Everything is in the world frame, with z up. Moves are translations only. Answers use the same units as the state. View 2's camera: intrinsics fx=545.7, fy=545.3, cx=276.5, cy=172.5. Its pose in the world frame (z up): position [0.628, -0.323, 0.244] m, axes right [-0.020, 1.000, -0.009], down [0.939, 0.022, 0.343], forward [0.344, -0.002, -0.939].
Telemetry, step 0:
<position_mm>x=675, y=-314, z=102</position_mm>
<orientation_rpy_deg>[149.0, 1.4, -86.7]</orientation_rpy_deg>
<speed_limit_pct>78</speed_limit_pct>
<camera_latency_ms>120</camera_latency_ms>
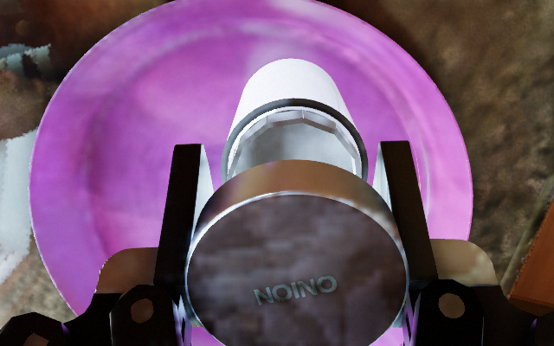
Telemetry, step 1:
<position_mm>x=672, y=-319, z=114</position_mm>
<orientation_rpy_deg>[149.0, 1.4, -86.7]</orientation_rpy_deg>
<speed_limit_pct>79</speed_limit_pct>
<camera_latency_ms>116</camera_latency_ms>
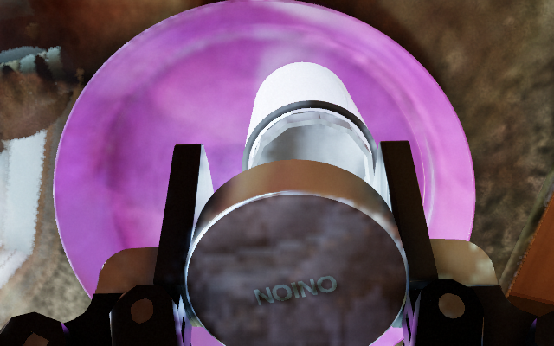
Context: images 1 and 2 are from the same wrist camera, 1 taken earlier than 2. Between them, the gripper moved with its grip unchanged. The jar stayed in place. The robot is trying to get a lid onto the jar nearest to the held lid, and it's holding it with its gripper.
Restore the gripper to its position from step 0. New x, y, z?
x=675, y=-314, z=102

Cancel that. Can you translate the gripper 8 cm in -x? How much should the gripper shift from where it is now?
x=-80, y=0, z=0
